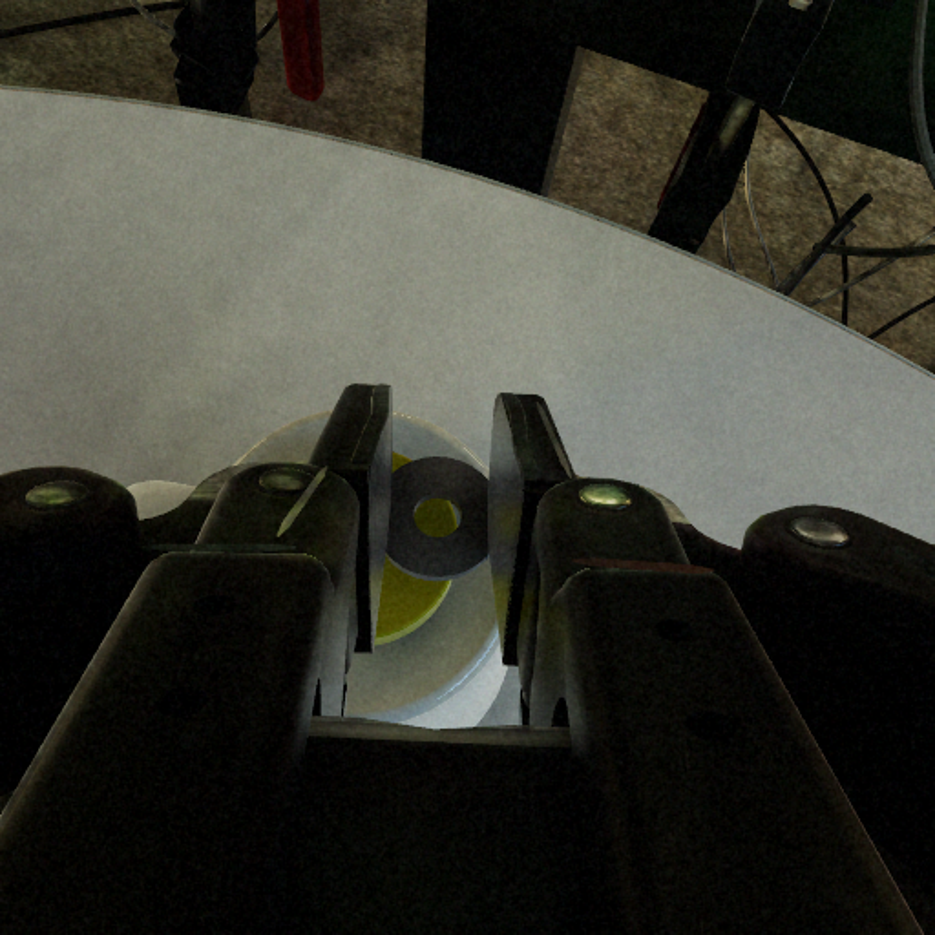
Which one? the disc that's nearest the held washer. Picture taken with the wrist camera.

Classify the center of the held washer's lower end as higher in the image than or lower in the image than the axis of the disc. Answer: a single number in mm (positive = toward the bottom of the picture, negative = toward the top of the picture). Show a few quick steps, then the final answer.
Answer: Lower end at (437, 519), disc at (359, 539)
Gap along the axis ≈ 30.2 mm
Pushed straight on, it lands at (432, 562)
Its miss has a component of 21.8 px toward the bottom of the picture
Scale that way ≈ 5.4 px/mm
Offset = 21.8 / 5.4 = 4.0 mm
=> +4.0
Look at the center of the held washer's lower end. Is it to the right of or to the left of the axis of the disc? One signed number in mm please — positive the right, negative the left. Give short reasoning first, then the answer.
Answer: Lower end at (437, 519), disc at (359, 539)
Gap along the axis ≈ 30.2 mm
Pushed straight on, it lands at (432, 562)
Its miss has a component of 73.4 px to the right
Scale that way ≈ 5.52 px/mm
Offset = 73.4 / 5.52 = 13.3 mm
=> +13.3
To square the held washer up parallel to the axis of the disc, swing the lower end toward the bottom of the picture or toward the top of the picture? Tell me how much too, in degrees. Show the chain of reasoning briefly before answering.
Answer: Lower end at (437, 519)
10 mm back along its center line: (439, 492)
If it were straight, that would be at (439, 501)
The difference has a component of 8.7 px toward the top of the picture
At about 6.98 px/mm, that's 8.7 / 6.98 = 1.2 mm
Its top leans asin(1.2 / 10) = 7° that way, so its lower end points toward the bottom of the picture
=> Up, 7°
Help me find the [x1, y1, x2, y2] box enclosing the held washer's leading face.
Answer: [373, 462, 500, 581]
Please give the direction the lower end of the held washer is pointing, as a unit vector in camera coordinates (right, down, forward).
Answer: [-0.07, 0.43, 0.90]
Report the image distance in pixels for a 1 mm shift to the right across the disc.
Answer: 5.5
